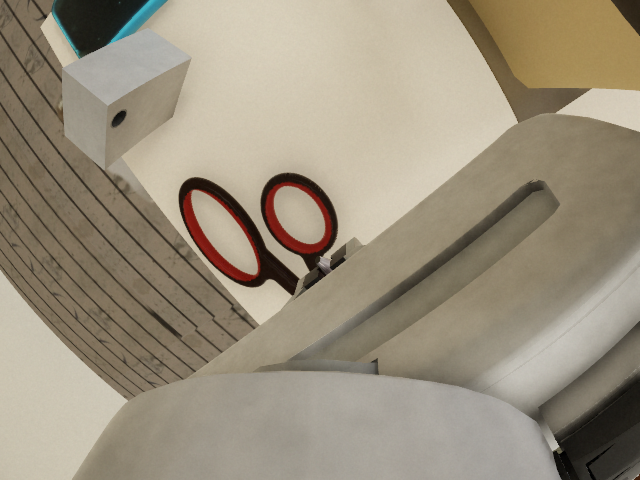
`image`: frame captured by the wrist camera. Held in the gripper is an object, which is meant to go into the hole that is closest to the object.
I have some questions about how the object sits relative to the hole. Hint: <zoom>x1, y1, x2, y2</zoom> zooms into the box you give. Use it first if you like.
<zoom>20, 0, 340, 320</zoom>
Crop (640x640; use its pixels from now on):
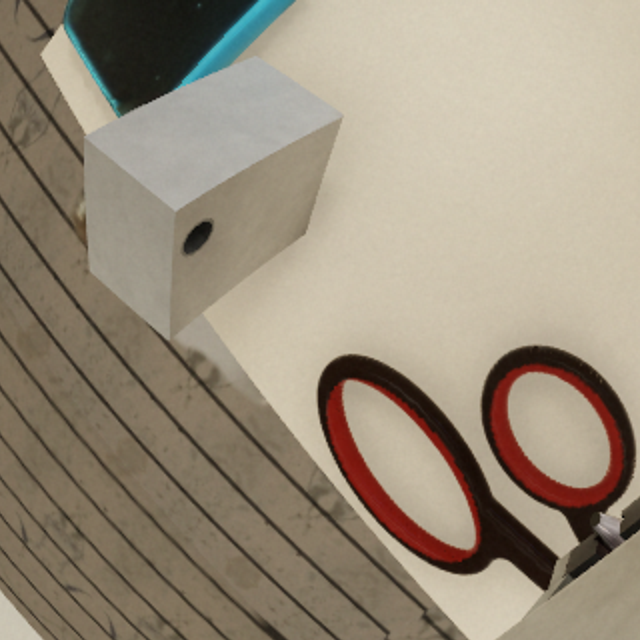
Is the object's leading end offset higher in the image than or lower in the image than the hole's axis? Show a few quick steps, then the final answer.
Leading end at (595, 519), hole at (197, 237)
Gap along the axis ≈ 116.0 mm
Pushed straight in, it lands at (205, 219)
Its miss has a component of 18.8 px up in the image
Scale that way ≈ 4.29 px/mm
Offset = 18.8 / 4.29 = 4.4 mm
Final answer: higher
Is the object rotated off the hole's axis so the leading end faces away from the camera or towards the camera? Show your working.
If it were straight, the object would be seen about 103° from end-on
It's seen about 133° from end-on
Its back end leans 133 - 103 = 30° away from the camera, so its leading end points towards the camera
Final answer: towards
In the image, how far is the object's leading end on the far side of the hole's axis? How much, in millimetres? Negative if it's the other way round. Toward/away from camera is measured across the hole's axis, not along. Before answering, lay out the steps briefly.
Leading end at (595, 519), hole at (197, 237)
Gap along the axis ≈ 116.0 mm
Pushed straight in, it lands at (205, 219)
Its miss has a component of 5.4 px towards the camera
Scale that way ≈ 1.91 px/mm
Offset = 5.4 / 1.91 = 2.8 mm
Final answer: -2.8
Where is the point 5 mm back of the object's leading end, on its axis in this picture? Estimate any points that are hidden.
(608, 527)
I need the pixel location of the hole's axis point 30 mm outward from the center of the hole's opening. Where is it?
(285, 306)
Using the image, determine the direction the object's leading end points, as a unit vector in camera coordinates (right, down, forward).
[-0.60, -0.44, -0.66]
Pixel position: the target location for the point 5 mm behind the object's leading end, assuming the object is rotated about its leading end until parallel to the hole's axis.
(612, 531)
